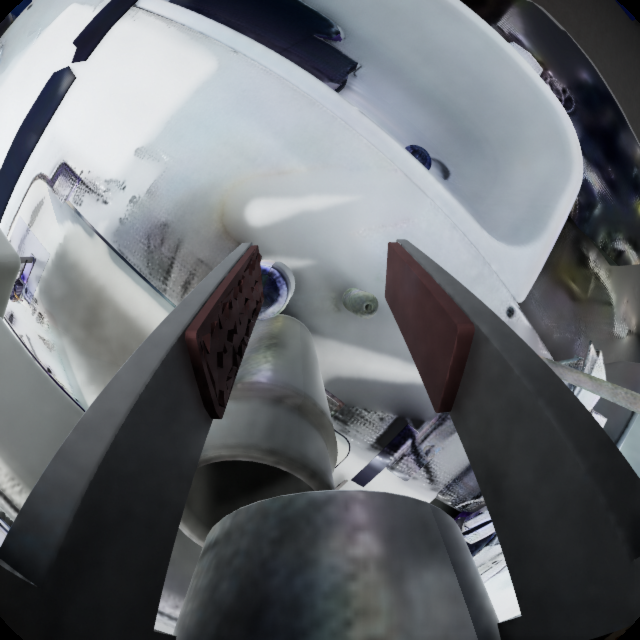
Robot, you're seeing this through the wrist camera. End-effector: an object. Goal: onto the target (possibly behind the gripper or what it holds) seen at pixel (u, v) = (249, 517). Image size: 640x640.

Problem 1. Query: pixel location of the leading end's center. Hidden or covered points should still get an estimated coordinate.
(334, 570)
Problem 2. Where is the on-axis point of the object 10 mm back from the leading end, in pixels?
(335, 604)
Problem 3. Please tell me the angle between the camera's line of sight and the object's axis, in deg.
60.7
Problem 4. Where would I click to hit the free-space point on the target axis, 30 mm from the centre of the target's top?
(238, 601)
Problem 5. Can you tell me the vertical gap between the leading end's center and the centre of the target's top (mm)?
21
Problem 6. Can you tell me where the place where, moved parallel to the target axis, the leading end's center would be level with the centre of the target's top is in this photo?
(326, 514)
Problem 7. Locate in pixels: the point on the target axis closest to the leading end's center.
(241, 574)
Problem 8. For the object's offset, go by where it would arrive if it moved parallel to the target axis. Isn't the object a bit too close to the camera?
Yes
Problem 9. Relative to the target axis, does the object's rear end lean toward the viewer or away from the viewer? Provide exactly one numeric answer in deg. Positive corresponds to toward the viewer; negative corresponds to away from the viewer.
-2.7
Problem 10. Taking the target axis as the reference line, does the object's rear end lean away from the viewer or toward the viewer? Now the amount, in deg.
2.7° away
